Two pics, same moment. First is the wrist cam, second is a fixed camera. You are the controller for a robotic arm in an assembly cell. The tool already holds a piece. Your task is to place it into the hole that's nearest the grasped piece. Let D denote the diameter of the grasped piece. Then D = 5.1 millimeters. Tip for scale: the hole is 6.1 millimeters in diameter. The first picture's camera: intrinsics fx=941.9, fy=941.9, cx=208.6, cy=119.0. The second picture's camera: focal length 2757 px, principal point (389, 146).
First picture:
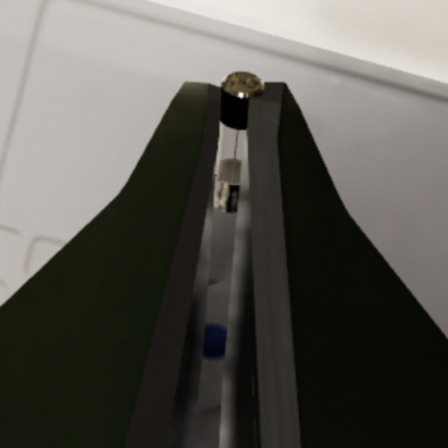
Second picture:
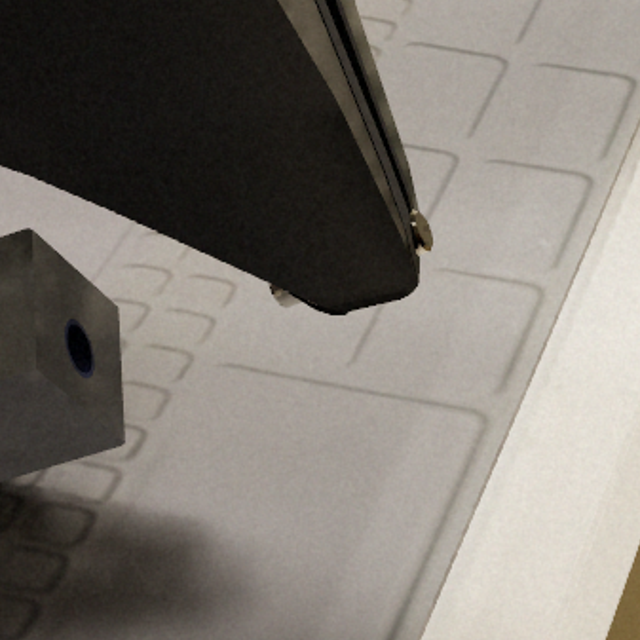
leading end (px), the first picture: (229, 201)
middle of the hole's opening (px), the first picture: (211, 341)
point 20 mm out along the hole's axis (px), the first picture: (223, 237)
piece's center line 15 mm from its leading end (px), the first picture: (239, 111)
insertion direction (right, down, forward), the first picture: [-0.08, 0.83, 0.55]
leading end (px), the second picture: (277, 288)
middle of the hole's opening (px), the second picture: (79, 348)
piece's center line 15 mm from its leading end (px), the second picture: (389, 243)
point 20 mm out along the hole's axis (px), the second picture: (229, 302)
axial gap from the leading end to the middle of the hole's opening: 26.2 mm
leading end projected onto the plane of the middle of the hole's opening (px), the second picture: (79, 349)
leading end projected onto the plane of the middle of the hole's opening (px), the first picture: (213, 341)
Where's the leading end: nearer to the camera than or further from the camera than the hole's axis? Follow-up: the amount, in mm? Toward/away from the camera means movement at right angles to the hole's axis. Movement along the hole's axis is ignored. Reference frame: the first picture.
0.0 mm
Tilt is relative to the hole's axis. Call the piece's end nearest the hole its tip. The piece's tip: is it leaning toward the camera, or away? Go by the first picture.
away
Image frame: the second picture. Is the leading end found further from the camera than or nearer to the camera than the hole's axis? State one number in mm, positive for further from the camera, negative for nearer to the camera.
-0.3
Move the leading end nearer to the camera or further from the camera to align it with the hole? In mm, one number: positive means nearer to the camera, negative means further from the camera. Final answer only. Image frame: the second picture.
-0.3
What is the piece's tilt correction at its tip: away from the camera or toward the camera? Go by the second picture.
The tip needs 2° toward the camera.
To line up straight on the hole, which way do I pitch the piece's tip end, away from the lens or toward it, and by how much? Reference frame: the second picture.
Toward the lens, 2°
